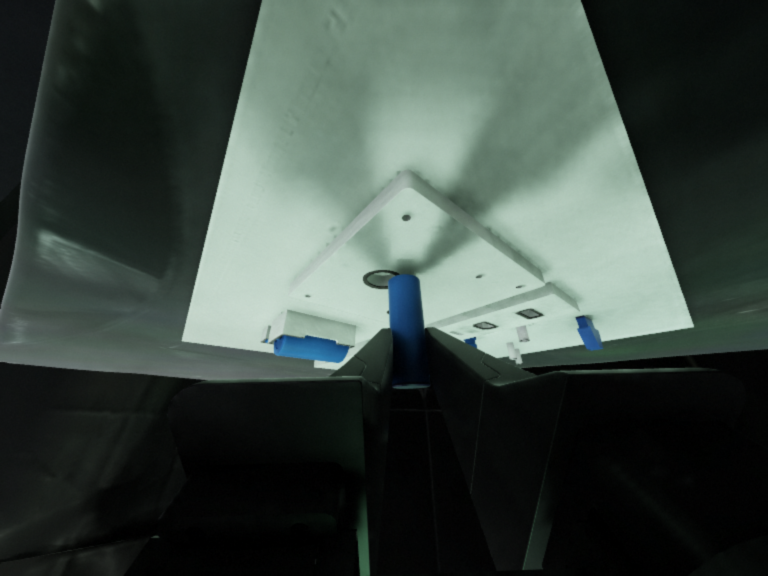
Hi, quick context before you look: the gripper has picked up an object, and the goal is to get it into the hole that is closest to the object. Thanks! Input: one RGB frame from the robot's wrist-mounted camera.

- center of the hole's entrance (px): (382,280)
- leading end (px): (403,281)
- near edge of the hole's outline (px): (381,272)
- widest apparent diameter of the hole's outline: 31 px
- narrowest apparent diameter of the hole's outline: 15 px
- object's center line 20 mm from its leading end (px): (406,319)
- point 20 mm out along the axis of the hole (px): (382,314)
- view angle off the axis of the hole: 61.4°
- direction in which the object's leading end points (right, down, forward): [-0.02, -0.89, 0.45]
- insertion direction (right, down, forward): [0.00, -0.89, 0.45]
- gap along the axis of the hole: 6.1 mm
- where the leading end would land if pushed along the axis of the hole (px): (403,271)
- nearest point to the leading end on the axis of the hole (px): (382,290)
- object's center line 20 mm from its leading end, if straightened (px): (405,319)

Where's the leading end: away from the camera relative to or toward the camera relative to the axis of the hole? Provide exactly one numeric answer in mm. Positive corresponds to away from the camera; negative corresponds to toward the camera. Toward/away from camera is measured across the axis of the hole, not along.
-9.6

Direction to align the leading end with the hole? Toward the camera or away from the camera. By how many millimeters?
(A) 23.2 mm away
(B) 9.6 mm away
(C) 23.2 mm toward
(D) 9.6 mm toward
B

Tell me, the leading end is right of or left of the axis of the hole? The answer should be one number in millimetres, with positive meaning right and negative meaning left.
11.1

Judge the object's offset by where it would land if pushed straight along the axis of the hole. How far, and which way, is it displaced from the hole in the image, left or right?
11.1 mm right

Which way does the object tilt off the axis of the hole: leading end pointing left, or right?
left
